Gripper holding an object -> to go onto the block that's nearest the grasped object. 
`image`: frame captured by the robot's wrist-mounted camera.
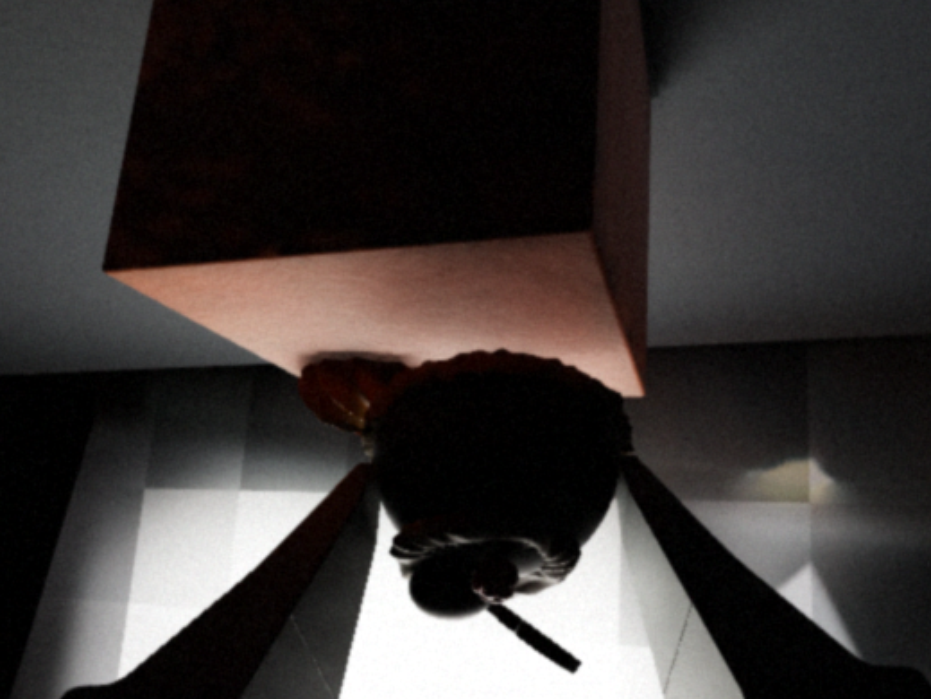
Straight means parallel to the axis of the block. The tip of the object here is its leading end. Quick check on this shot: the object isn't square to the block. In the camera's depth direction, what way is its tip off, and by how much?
Away from the camera, 21°
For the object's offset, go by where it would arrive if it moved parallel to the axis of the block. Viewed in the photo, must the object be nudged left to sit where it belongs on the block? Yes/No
Yes
